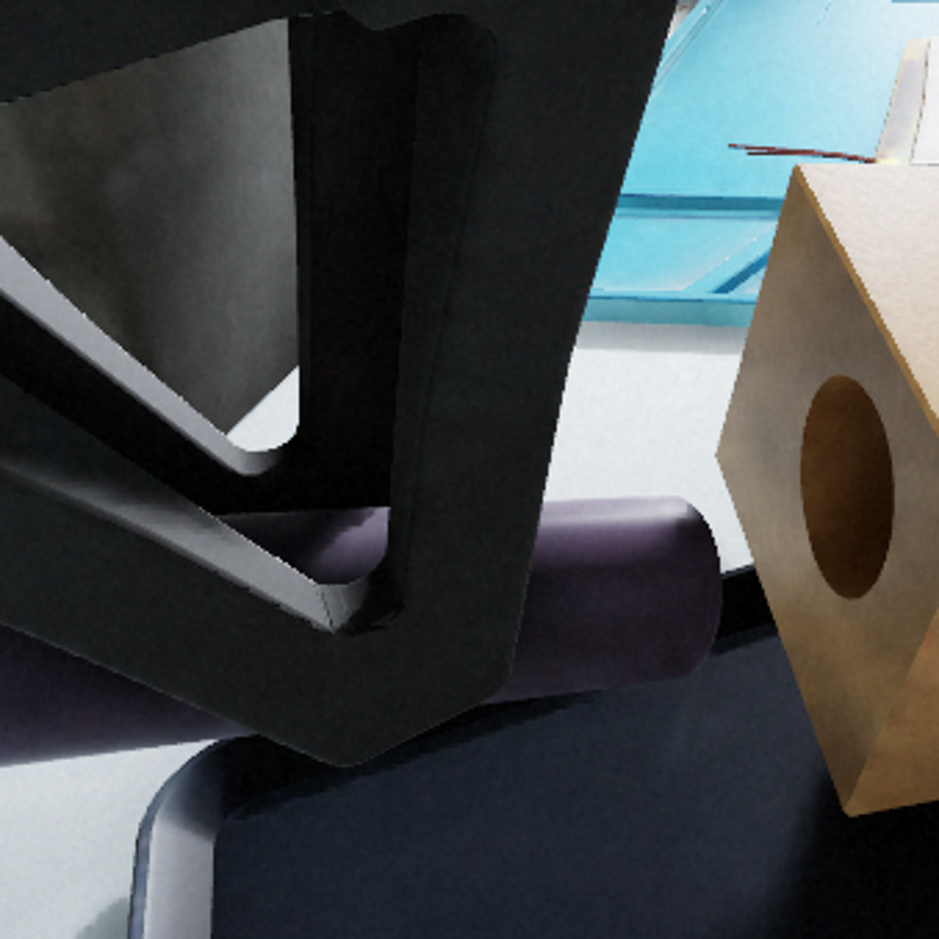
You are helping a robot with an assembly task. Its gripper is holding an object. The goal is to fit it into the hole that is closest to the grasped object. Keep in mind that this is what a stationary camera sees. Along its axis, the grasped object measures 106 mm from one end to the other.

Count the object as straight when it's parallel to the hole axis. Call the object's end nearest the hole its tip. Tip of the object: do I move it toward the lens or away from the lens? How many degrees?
Toward the lens, 10°
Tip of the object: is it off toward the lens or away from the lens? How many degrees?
Away from the lens, 10°
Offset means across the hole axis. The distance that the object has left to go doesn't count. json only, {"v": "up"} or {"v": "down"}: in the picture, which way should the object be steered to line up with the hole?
{"v": "up"}
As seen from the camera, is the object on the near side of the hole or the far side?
far
